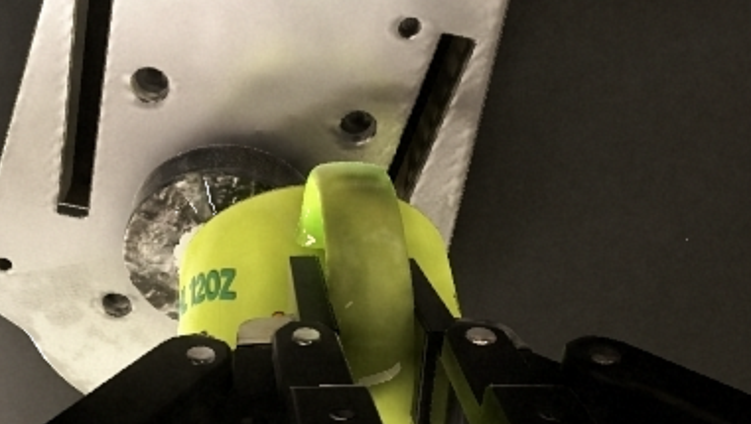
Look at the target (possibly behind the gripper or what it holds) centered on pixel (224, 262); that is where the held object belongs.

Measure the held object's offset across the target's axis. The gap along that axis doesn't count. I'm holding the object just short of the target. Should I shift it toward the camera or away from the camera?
I should shift it away from the camera.
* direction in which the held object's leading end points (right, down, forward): [0.00, -0.74, 0.67]
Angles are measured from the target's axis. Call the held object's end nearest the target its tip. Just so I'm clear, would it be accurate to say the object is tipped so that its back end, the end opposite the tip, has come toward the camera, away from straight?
No
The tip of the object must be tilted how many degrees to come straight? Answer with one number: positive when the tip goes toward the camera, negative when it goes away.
-13°
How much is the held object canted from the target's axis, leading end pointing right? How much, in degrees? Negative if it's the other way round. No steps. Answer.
-3
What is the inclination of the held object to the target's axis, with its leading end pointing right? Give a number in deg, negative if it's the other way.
-3
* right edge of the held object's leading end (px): [443, 269]
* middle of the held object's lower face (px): [311, 272]
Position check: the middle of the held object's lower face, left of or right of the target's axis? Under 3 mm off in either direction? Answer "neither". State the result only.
right
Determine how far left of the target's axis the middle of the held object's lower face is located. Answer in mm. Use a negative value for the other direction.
-29
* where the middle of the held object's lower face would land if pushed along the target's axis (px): [310, 250]
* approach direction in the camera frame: [0.05, -0.57, 0.82]
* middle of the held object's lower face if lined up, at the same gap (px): [222, 284]
